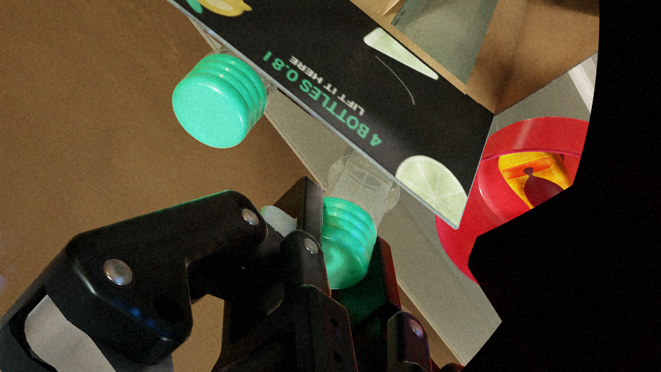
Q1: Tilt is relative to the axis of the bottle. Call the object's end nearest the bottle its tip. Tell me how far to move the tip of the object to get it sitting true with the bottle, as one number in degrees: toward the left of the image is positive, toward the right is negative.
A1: -7°
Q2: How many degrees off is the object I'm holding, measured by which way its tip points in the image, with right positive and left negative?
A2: -7°
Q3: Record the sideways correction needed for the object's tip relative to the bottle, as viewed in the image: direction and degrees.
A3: Right, 7°
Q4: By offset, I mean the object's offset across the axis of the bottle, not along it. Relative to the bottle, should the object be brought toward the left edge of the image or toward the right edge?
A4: It should be brought toward the right edge.
